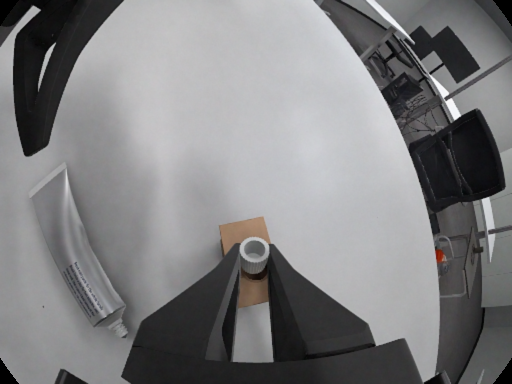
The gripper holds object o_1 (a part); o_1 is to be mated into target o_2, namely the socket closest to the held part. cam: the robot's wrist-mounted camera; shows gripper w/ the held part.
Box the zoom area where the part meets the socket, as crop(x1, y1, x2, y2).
crop(190, 230, 290, 330)
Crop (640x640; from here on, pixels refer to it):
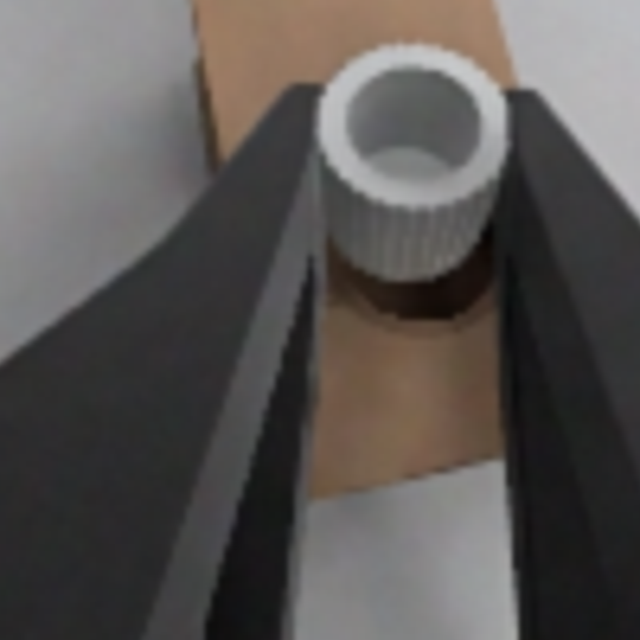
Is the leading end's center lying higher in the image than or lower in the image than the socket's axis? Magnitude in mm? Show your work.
Leading end at (403, 214), socket at (422, 238)
Gap along the axis ≈ 10.4 mm
Pushed straight in, it lands at (400, 232)
Its miss has a component of 5.7 px up in the image
Scale that way ≈ 10.0 px/mm
Offset = 5.7 / 10.0 = 0.6 mm
=> 0.6 mm higher
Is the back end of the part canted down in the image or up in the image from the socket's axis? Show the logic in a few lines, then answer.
Leading end at (403, 214)
10 mm back along its center line: (409, 160)
If it were straight, that would be at (405, 194)
The difference has a component of 35.5 px up in the image
At about 11.63 px/mm, that's 35.5 / 11.63 = 3.1 mm
Its back end leans asin(3.1 / 10) = 18° that way, so its leading end points down in the image
=> up
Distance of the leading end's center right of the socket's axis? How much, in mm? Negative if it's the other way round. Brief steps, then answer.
Leading end at (403, 214), socket at (422, 238)
Gap along the axis ≈ 10.4 mm
Pushed straight in, it lands at (400, 232)
Its miss has a component of 21.9 px left
Scale that way ≈ 10.33 px/mm
Offset = 21.9 / 10.33 = 2.1 mm
=> -2.1
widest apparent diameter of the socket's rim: 170 px
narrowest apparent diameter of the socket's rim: 163 px
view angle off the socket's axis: 9°
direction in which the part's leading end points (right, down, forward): [-0.07, 0.73, 0.68]
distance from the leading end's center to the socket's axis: 2.2 mm
